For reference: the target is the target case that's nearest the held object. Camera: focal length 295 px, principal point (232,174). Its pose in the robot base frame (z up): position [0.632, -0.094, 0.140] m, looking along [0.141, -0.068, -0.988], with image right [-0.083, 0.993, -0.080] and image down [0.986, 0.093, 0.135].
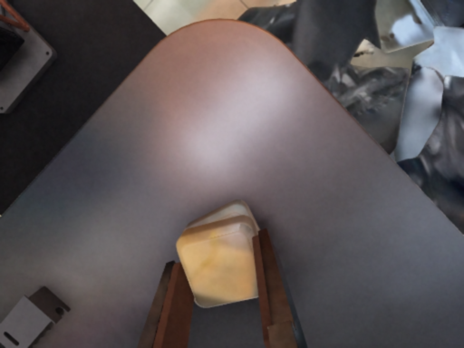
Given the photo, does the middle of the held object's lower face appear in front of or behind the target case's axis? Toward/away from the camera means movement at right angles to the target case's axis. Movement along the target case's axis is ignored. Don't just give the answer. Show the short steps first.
Leading end at (225,255), target case at (225,251)
Gap along the axis ≈ 0.9 mm
Pushed straight on, it lands at (225,255)
Its miss has a component of 3.6 px away from the viewer
Scale that way ≈ 2.12 px/mm
Offset = 3.6 / 2.12 = 1.7 mm
So: behind

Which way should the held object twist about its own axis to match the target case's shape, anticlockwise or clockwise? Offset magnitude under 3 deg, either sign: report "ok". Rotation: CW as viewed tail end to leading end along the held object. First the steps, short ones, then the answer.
Across its leading end, its midline runs from (190,264) to (261,247)
Matched to the target case, that would run from (193,270) to (259,240)
So it's rolled about 11° clockwise
So: anticlockwise

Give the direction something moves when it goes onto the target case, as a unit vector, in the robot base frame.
[0.00, 0.00, -1.00]

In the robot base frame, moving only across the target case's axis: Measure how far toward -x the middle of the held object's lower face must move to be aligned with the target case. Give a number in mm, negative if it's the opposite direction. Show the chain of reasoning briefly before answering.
Move to the right ≈ -0.5 mm, along [0.16, 0.99, 0.00]
Move away from the viewer ≈ -1.7 mm, along [0.99, -0.16, 0.00]
x: -0.5 × 0.16 + -1.7 × 0.99 = -1.8 mm
So: 1.8

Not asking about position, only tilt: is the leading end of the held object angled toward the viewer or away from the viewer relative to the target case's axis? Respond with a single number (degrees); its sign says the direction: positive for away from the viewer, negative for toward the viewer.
-2

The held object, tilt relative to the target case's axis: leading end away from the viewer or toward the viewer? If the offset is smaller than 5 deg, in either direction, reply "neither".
neither

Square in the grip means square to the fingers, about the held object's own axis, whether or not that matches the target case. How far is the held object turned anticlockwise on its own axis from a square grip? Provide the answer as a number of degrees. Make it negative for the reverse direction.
-5

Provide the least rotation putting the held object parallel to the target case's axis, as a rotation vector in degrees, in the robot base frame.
[-1, -2, 0]

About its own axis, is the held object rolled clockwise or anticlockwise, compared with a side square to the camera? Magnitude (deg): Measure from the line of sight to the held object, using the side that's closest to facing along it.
anticlockwise, 31 deg

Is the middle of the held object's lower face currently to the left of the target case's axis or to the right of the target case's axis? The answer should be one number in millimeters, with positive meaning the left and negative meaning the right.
-0.5

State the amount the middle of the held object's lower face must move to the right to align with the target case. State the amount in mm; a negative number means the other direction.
-0.5

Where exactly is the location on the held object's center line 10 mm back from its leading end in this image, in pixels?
(222,266)

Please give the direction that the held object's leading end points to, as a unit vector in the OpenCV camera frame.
[0.10, -0.16, 0.98]

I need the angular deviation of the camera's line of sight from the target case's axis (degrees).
23 deg

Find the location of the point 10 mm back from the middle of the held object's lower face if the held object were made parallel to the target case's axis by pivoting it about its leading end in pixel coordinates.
(222,265)

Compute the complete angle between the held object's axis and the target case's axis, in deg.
2 deg
